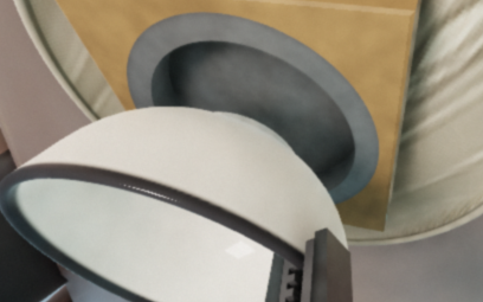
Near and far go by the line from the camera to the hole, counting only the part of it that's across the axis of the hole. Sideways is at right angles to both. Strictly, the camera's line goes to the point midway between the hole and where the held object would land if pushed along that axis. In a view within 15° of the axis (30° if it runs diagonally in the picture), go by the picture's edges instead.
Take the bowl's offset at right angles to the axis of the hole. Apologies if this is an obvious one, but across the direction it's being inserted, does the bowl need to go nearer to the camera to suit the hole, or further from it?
nearer
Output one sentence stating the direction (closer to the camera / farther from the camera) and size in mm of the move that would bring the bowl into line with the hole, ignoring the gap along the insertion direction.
Move it 13.0 mm closer to the camera.
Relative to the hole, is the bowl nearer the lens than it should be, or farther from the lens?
Farther
